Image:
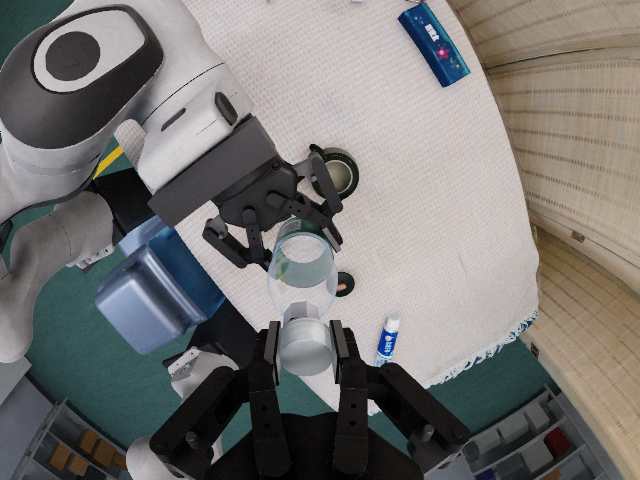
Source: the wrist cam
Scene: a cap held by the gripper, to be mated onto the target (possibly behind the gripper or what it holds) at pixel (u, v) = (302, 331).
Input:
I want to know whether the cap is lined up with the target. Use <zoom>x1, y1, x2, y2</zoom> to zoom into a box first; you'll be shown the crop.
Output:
<zoom>260, 290, 360, 390</zoom>
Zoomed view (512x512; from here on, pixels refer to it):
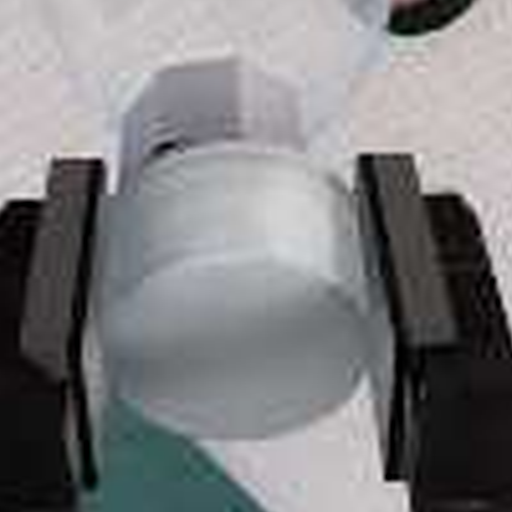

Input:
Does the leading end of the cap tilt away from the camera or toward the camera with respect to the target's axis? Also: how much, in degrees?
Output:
0°

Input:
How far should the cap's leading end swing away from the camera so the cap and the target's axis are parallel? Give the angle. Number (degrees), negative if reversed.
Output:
0

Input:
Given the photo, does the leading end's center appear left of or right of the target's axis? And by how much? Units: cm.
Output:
Right, 0.19 cm

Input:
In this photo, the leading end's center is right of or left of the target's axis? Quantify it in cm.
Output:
Right, 0.19 cm
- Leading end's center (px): [232, 239]
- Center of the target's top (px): [218, 212]
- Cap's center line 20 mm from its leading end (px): [236, 349]
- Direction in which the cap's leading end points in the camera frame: [-0.06, -0.37, 0.93]
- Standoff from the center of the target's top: 0.65 cm
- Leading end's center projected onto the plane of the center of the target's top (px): [232, 207]
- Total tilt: 1°
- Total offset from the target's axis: 0.21 cm
